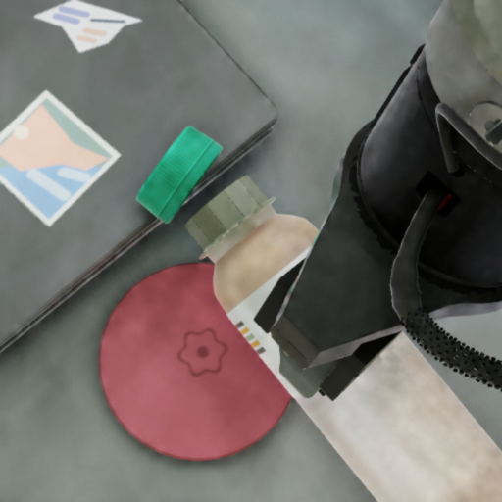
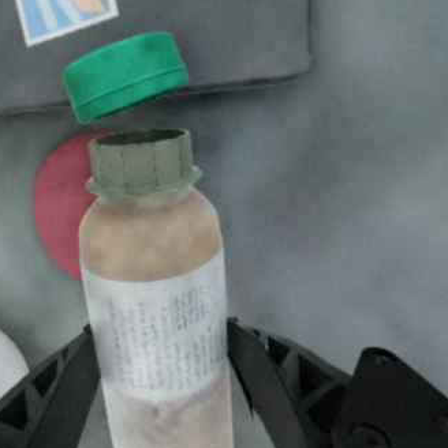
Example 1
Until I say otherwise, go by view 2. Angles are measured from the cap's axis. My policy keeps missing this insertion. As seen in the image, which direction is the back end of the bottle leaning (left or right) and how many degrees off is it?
Left, 14.9 degrees

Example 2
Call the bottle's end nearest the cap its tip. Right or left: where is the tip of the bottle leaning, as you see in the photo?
right

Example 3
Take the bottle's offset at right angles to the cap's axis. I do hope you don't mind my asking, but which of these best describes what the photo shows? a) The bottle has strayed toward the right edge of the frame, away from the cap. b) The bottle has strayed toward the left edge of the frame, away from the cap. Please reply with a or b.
b

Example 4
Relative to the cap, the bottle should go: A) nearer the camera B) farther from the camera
B

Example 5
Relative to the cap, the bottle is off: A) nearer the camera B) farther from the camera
A

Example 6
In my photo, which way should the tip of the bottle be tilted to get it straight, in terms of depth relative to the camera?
Away from the camera

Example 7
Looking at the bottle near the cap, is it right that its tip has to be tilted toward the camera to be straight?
No
